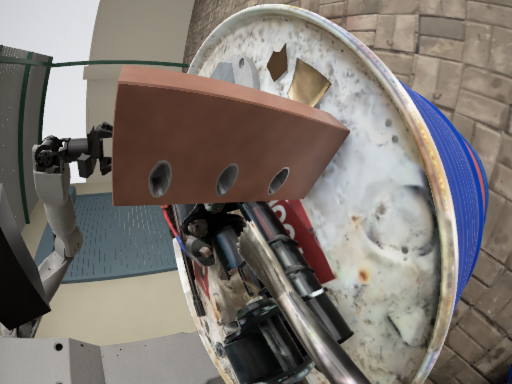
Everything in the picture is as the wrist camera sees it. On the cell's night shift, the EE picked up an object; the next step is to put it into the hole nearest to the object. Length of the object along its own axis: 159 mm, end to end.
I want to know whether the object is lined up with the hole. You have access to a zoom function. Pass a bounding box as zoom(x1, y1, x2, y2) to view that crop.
zoom(110, 70, 410, 370)
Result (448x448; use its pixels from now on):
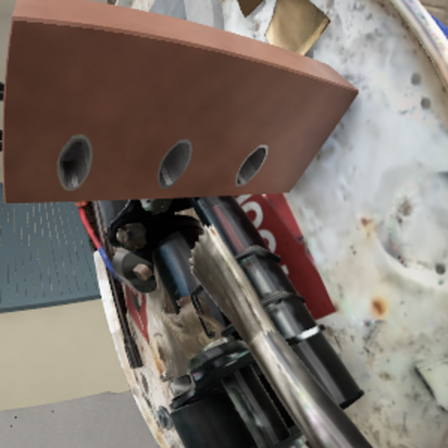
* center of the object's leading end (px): (201, 247)
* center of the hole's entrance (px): (173, 165)
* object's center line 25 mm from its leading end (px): (249, 320)
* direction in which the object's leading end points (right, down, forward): [-0.45, -0.53, 0.71]
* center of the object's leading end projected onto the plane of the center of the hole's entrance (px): (164, 169)

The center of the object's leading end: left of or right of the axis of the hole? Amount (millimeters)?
left, 3.1 mm

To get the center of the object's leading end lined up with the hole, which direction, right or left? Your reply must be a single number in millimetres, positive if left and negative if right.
-3.1

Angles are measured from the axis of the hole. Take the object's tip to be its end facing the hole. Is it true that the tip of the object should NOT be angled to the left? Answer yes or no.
yes

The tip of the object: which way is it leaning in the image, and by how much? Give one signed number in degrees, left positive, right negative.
6°

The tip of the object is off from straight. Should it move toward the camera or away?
toward

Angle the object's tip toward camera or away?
toward
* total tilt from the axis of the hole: 13 degrees
